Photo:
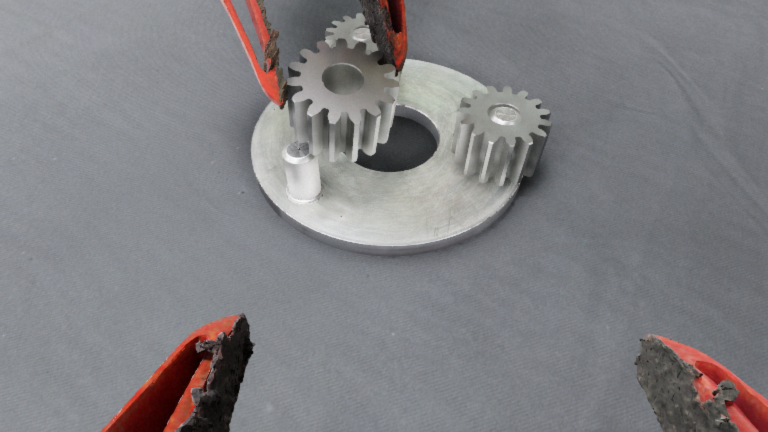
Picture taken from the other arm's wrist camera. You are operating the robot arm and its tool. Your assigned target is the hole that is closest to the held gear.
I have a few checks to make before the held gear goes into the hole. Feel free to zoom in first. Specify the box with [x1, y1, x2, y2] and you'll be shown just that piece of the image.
[130, 20, 470, 360]
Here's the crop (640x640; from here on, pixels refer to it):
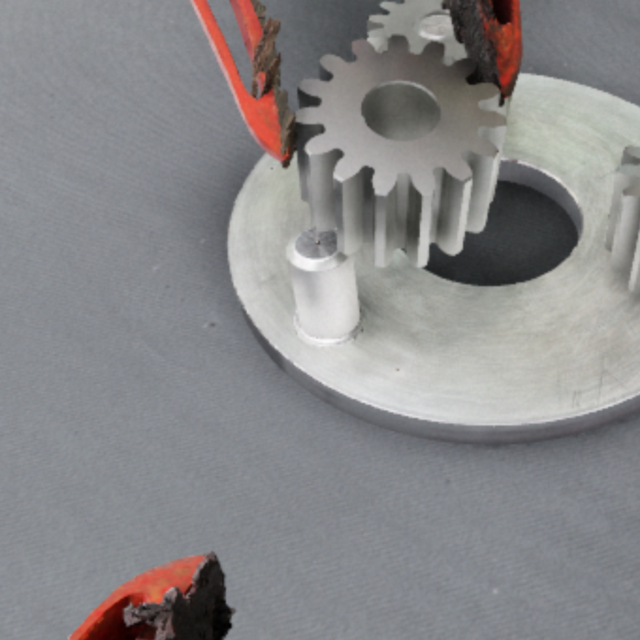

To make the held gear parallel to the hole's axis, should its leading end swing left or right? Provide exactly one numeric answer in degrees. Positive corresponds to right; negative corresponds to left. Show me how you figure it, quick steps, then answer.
Leading end at (397, 190)
20 mm back along its center line: (400, 128)
If it were straight, that would be at (392, 114)
The difference has a component of 7.9 px right
At about 4.88 px/mm, that's 7.9 / 4.88 = 1.6 mm
Its top leans asin(1.6 / 20) = 5° that way, so its leading end points left
Answer: 5

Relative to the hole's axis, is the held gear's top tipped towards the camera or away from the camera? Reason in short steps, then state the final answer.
Leading end at (397, 190)
20 mm back along its center line: (400, 128)
If it were straight, that would be at (392, 114)
The difference has a component of 11.9 px towards the camera
At about 2.96 px/mm, that's 11.9 / 2.96 = 4.0 mm
Its top leans asin(4.0 / 20) = 12° that way, so its leading end points away from the camera
Answer: towards

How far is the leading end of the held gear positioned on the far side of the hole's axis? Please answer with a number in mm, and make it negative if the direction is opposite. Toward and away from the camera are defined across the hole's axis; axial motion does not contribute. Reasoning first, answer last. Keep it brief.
Leading end at (397, 190), hole at (487, 217)
Gap along the axis ≈ 32.1 mm
Pushed straight in, it lands at (404, 290)
Its miss has a component of 72.1 px towards the camera
Scale that way ≈ 2.69 px/mm
Offset = 72.1 / 2.69 = 26.8 mm
Answer: -26.8

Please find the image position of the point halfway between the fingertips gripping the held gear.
(392, 129)

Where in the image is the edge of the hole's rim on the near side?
(491, 285)

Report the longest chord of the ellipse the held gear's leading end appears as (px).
191

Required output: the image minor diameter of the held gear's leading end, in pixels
152

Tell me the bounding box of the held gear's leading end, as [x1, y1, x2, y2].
[300, 117, 491, 269]

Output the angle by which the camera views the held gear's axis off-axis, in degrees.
38

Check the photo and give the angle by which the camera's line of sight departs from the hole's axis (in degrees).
48

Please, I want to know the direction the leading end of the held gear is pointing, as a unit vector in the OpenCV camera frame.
[-0.10, 0.46, 0.88]

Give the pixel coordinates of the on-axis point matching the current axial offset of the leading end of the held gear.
(490, 116)

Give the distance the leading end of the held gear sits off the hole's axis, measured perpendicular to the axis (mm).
34.5
